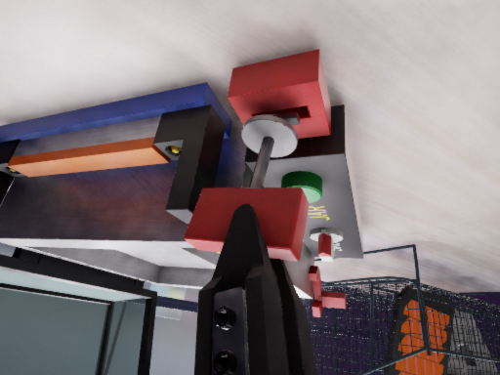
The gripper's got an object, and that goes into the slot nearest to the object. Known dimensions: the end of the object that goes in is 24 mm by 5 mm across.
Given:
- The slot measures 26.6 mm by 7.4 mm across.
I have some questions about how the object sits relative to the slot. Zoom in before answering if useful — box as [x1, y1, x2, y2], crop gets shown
[160, 70, 340, 250]
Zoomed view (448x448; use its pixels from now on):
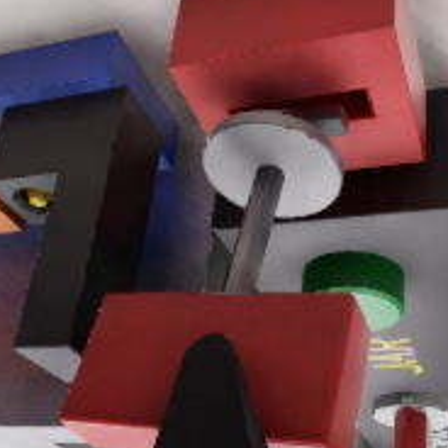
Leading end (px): [287, 114]
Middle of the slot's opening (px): [301, 113]
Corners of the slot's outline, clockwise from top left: [229, 110], [366, 90], [374, 116], [243, 134]
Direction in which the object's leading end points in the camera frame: [0.24, -0.84, 0.49]
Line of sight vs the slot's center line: 51 degrees
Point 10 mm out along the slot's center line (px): [296, 155]
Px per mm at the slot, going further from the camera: 3.3
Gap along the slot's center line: 2.1 mm
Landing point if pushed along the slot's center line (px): [288, 105]
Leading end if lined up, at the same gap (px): [300, 122]
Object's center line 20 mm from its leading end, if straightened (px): [277, 202]

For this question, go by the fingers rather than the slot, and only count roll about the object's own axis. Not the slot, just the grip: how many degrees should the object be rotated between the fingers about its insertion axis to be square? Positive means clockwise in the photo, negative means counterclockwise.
-6°

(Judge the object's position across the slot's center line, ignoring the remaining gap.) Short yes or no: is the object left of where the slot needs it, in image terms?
Yes

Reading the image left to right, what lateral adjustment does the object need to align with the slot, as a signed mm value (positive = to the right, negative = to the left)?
+2.6 mm

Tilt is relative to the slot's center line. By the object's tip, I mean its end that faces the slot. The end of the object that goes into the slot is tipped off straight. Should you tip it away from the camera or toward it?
toward

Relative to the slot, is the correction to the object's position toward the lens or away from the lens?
Away from the lens

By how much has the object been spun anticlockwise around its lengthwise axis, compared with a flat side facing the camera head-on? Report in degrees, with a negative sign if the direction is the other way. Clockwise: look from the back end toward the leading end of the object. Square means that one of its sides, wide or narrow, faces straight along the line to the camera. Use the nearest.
29

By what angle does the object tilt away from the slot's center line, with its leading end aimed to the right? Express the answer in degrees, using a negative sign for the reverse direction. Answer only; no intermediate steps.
7

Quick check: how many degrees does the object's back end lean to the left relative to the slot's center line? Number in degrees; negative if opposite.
7
